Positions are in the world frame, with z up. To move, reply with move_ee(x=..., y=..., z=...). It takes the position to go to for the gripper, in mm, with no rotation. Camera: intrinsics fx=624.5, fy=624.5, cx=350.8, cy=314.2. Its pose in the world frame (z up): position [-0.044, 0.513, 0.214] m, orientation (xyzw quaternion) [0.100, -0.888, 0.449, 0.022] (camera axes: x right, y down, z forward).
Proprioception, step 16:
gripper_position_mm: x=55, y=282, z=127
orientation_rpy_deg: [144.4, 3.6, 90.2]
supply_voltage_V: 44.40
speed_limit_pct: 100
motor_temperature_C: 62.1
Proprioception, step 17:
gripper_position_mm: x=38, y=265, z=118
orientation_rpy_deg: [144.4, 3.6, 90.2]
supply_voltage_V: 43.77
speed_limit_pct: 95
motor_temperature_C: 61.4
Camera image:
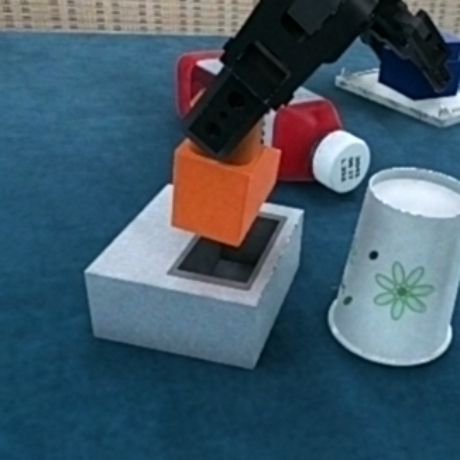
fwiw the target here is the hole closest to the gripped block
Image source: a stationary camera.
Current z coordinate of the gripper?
118
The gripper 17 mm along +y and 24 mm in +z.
move_ee(x=38, y=282, z=142)
